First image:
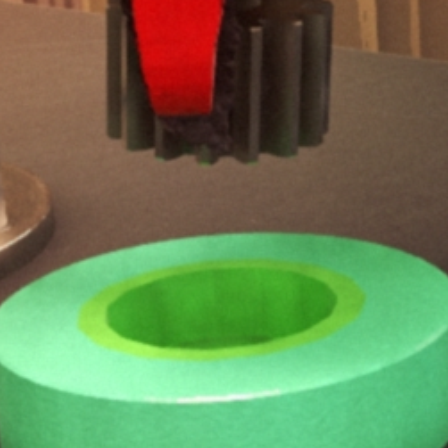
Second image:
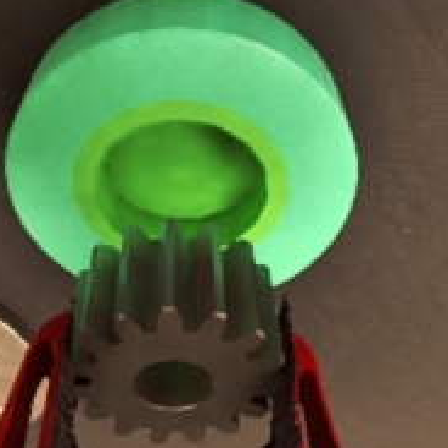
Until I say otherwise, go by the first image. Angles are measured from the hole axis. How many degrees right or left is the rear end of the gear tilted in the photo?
5° right.

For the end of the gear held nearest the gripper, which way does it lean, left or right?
right

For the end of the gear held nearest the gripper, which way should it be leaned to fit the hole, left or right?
left

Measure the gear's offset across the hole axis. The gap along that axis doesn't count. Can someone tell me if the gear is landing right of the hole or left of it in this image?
It's landing right of it.

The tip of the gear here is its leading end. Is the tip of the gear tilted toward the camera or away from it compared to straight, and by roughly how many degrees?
Away from the camera, 2°

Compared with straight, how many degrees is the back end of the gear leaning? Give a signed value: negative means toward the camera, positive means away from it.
-2°
